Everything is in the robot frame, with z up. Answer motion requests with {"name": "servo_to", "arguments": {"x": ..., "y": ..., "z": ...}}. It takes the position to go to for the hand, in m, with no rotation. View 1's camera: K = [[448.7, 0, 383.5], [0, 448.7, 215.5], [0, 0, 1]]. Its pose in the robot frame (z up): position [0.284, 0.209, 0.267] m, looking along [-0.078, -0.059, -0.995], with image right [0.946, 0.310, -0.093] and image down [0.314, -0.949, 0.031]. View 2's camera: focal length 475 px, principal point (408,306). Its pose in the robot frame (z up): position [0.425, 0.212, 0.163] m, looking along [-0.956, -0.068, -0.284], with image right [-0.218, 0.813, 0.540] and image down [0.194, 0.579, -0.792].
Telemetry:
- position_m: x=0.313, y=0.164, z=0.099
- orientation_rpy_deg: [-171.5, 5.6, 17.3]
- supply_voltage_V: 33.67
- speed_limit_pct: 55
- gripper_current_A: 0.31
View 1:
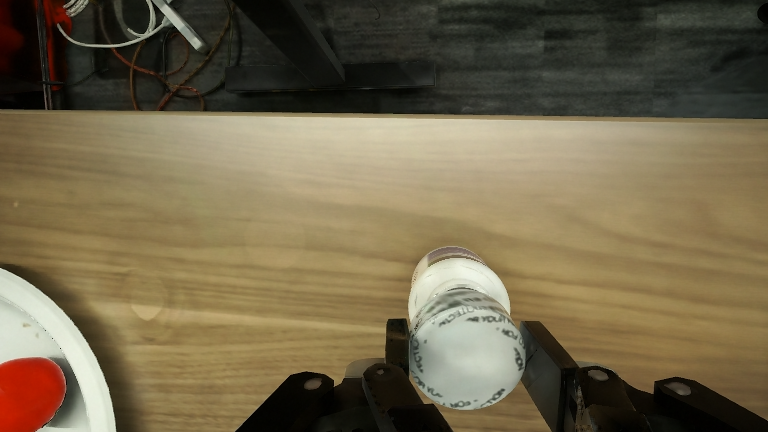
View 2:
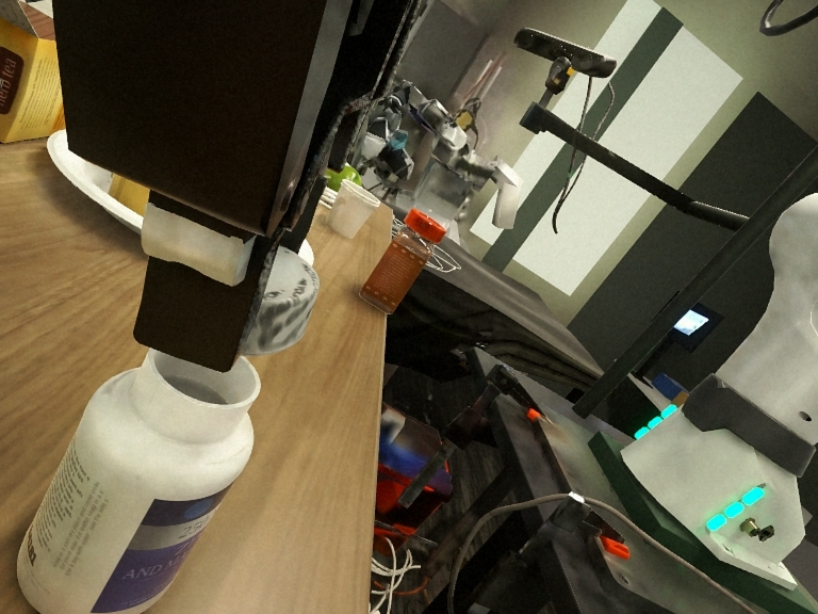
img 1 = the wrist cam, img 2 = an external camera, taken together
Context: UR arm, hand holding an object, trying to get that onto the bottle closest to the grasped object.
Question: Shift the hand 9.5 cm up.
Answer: {"name": "servo_to", "arguments": {"x": 0.313, "y": 0.164, "z": 0.194}}
